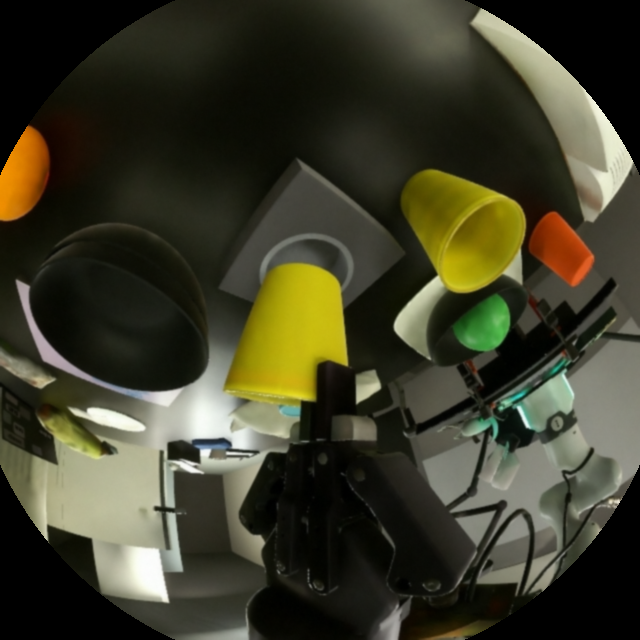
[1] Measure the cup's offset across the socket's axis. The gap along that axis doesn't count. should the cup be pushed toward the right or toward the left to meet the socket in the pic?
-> toward the right
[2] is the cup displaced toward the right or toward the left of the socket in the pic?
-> toward the left
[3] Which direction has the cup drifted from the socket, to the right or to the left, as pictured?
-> It has drifted to the left.
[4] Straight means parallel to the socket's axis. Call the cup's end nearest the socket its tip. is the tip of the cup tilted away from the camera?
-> no
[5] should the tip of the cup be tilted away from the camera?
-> yes
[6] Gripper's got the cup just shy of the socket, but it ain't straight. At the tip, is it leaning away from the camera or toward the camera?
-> Toward
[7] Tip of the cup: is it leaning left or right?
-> Right.
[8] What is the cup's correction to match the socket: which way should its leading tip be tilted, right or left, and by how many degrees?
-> Left, 17.1 degrees
